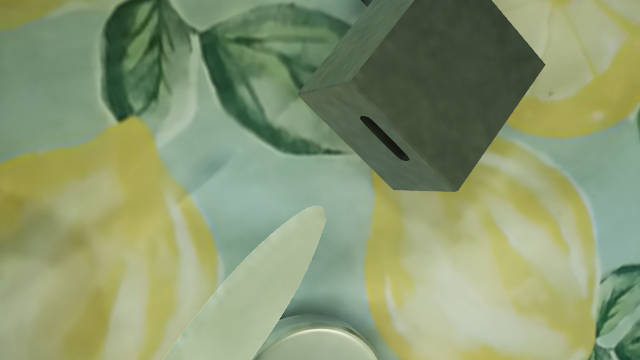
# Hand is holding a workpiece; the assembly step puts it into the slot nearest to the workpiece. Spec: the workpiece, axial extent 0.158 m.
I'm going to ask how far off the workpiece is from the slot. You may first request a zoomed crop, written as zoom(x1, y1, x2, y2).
zoom(110, 20, 450, 360)
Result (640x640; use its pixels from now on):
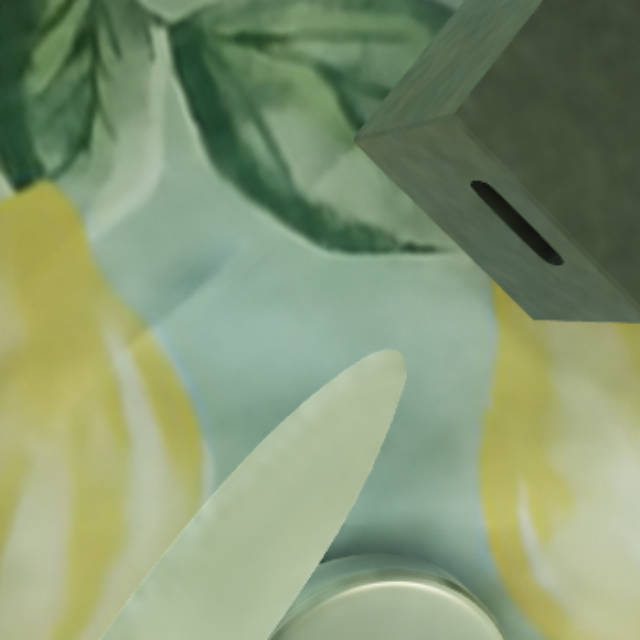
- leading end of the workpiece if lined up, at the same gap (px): [408, 369]
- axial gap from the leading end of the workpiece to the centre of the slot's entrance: 19 mm
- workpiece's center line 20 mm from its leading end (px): [281, 509]
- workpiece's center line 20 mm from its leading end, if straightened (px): [274, 517]

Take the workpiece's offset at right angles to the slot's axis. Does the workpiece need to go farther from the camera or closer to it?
Farther from the camera, by 2 mm.

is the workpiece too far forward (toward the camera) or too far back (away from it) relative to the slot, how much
too far forward, 2 mm
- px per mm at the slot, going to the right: 9.7
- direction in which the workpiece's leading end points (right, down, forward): [0.53, -0.69, 0.48]
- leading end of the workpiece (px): [397, 353]

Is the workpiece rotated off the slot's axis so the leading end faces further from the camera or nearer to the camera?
further
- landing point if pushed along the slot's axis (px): [508, 206]
